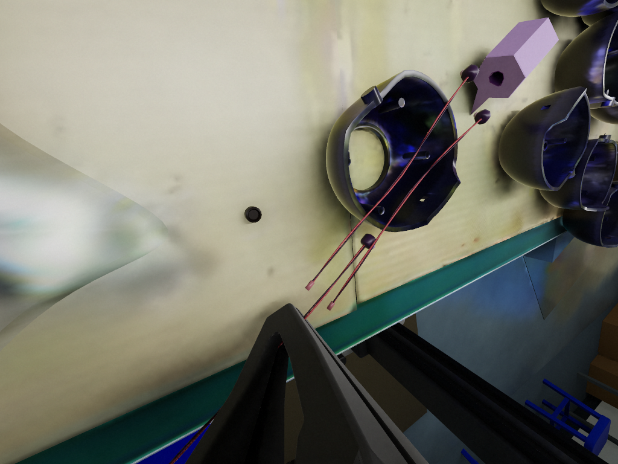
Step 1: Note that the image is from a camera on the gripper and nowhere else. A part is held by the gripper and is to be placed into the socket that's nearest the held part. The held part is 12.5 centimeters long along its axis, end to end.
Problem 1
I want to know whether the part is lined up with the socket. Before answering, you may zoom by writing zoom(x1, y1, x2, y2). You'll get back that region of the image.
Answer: zoom(280, 30, 590, 340)
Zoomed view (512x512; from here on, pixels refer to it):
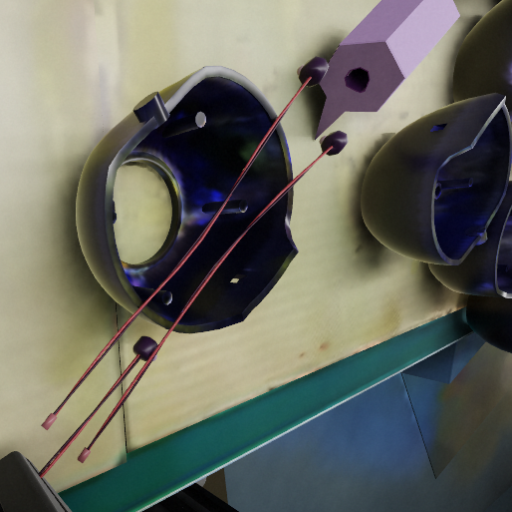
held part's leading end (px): [152, 342]
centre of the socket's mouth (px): [358, 79]
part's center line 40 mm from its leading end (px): [54, 454]
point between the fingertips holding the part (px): [4, 466]
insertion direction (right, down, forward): [0.68, -0.71, 0.19]
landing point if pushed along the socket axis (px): [387, 79]
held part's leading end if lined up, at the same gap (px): [129, 329]
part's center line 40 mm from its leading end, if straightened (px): [53, 453]
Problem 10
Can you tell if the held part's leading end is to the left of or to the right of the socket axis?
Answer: right
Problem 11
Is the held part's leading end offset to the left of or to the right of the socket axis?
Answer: right
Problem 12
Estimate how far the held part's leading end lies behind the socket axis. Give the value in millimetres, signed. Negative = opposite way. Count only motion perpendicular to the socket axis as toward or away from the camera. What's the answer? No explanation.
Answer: -5
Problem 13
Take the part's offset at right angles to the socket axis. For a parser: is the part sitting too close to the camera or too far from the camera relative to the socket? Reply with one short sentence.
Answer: It is too close to the camera.
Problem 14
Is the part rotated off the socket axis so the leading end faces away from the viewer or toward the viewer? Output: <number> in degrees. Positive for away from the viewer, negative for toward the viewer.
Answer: -1
